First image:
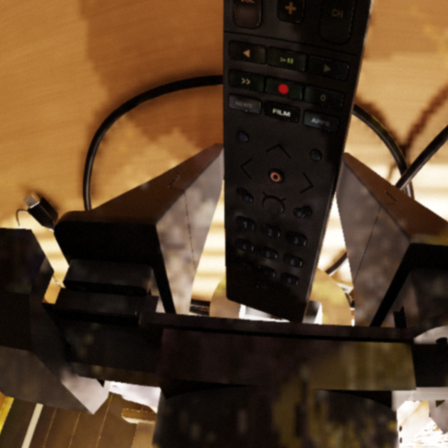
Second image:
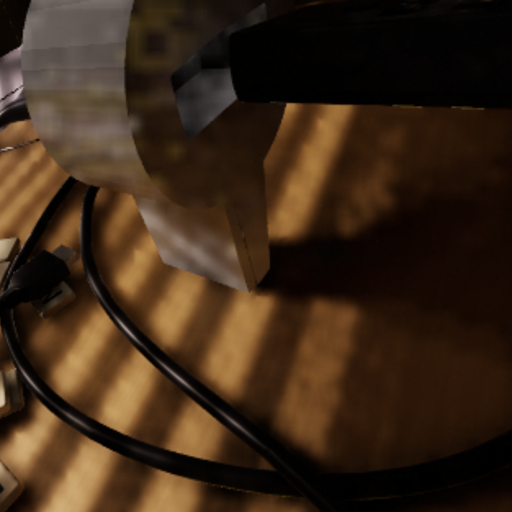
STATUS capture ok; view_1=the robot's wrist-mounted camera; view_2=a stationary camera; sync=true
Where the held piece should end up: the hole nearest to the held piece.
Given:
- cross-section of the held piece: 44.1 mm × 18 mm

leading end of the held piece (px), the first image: (268, 301)
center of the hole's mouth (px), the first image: (281, 310)
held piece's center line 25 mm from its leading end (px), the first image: (271, 272)
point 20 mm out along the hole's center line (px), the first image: (286, 290)
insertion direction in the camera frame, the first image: [-0.07, 0.63, 0.77]
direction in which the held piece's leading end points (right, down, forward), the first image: [-0.05, 0.64, 0.77]
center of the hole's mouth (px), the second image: (226, 69)
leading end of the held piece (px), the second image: (269, 51)
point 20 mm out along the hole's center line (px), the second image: (292, 68)
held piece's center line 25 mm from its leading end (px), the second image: (364, 45)
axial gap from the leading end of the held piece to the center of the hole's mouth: 9 mm
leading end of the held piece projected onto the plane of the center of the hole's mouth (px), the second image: (241, 52)
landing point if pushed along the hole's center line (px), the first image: (266, 309)

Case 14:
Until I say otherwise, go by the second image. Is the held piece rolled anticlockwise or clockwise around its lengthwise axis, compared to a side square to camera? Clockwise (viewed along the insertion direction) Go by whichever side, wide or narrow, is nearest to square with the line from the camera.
anticlockwise

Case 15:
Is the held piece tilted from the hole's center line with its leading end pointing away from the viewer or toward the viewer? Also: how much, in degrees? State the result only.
1° toward

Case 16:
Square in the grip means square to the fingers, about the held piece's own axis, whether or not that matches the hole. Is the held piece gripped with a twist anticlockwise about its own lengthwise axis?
no

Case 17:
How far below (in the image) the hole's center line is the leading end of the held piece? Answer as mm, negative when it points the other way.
-4

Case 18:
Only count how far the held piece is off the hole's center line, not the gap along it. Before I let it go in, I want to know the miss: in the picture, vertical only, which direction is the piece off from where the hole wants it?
Up

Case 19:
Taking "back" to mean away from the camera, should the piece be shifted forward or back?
forward

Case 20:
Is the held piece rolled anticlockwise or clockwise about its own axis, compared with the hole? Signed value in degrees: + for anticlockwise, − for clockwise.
-12

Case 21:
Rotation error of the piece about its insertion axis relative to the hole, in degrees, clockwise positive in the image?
+12

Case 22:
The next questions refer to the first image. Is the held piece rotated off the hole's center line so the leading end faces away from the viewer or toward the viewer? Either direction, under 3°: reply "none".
none
